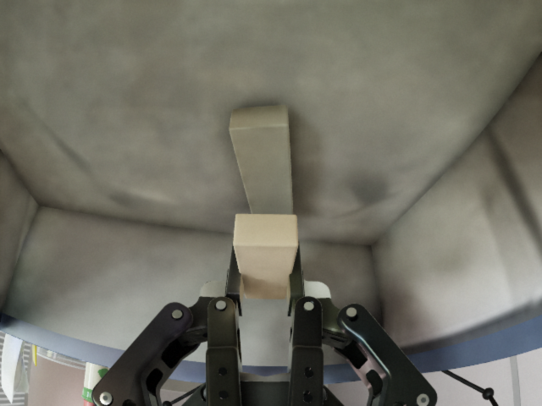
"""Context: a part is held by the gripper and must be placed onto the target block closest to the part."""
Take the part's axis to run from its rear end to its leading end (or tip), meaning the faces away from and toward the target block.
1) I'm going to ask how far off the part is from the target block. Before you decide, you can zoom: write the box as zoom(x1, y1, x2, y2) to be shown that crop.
zoom(100, 0, 400, 300)
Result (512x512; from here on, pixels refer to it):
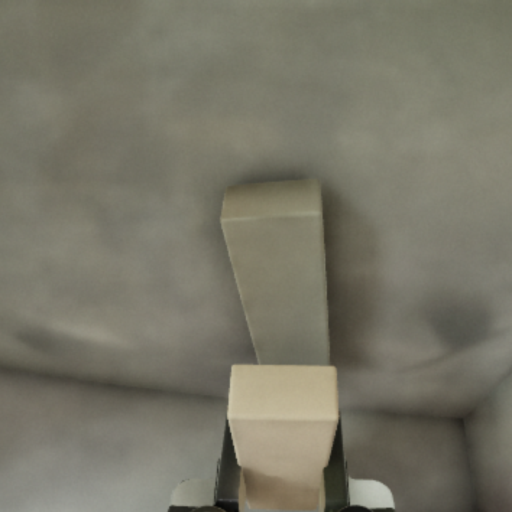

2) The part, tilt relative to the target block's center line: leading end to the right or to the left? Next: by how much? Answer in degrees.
0°

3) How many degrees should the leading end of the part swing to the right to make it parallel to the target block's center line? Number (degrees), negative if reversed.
0

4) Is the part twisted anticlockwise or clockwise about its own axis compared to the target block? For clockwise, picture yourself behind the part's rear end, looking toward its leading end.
clockwise

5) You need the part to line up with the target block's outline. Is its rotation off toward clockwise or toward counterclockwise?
It's off toward clockwise.

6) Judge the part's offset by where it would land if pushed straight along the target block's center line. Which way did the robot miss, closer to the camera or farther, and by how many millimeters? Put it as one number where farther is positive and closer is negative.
+22.1 mm

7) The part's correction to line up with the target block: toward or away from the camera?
Toward

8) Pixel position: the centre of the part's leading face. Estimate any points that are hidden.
(283, 431)

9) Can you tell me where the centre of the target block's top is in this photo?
(285, 312)

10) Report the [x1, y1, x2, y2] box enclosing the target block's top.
[217, 211, 331, 378]

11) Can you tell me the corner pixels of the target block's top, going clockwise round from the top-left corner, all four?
(217, 218), (323, 211), (331, 375), (261, 378)

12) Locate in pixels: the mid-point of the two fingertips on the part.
(283, 426)

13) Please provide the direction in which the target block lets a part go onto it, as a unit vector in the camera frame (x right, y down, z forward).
[0.01, -0.82, 0.57]

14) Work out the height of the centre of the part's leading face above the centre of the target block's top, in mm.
28.2 mm

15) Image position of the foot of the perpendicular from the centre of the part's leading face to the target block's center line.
(284, 396)

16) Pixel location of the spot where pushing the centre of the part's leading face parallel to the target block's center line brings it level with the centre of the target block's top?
(284, 353)

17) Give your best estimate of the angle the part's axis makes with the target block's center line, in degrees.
1°
